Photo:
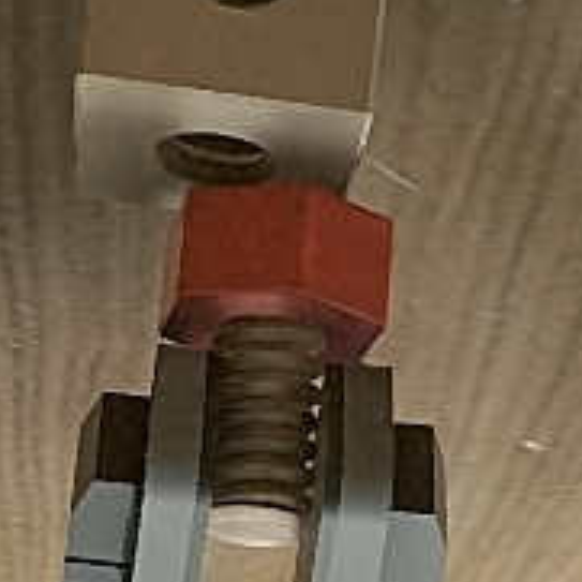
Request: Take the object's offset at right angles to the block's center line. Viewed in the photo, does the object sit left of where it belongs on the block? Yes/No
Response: No
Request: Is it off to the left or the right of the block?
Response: right
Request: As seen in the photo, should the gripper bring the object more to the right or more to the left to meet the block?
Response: It should bring it more to the left.
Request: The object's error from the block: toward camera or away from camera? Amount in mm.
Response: Away from camera, 4.9 mm.
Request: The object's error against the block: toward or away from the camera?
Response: Away
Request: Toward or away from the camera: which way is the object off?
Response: Away from the camera
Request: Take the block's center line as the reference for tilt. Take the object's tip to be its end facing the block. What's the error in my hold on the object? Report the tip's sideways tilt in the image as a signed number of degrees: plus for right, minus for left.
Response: -2°
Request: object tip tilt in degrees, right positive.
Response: -2
